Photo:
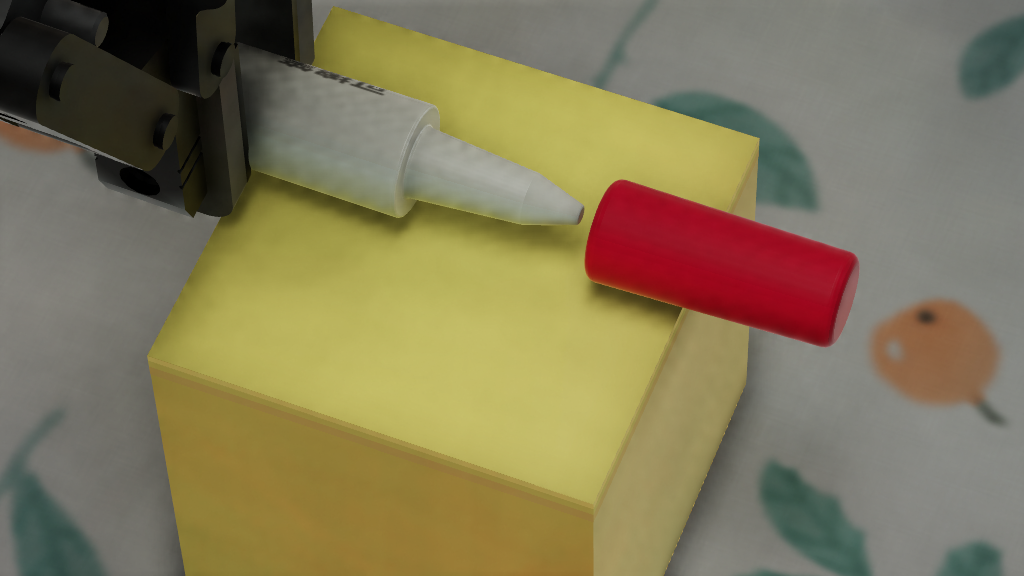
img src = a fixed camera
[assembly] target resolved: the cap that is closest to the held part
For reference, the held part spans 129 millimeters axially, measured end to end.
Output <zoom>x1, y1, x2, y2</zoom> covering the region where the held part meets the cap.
<zoom>370, 80, 640, 350</zoom>
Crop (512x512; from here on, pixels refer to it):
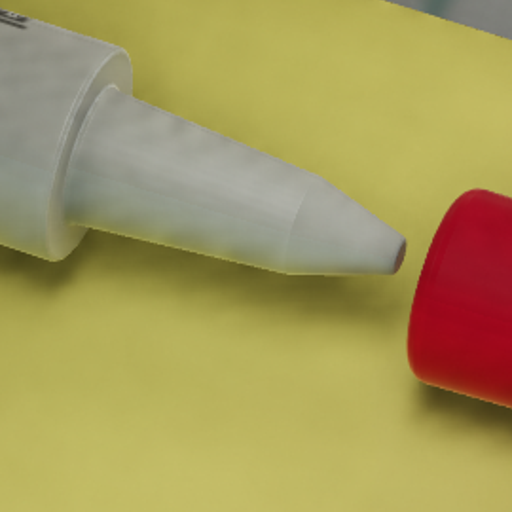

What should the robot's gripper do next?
It's lined up and straight, so slide it straight in.

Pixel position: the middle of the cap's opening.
(437, 280)

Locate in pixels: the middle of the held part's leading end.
(401, 257)

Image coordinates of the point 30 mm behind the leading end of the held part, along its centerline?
(43, 140)

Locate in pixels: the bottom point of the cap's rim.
(412, 363)

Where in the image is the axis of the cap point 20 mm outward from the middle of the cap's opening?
(196, 207)

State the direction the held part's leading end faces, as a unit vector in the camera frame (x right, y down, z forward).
[0.92, 0.31, -0.23]

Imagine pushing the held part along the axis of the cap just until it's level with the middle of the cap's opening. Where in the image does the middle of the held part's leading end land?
(437, 268)

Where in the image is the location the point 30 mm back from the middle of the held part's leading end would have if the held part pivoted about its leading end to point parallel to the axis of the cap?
(41, 147)
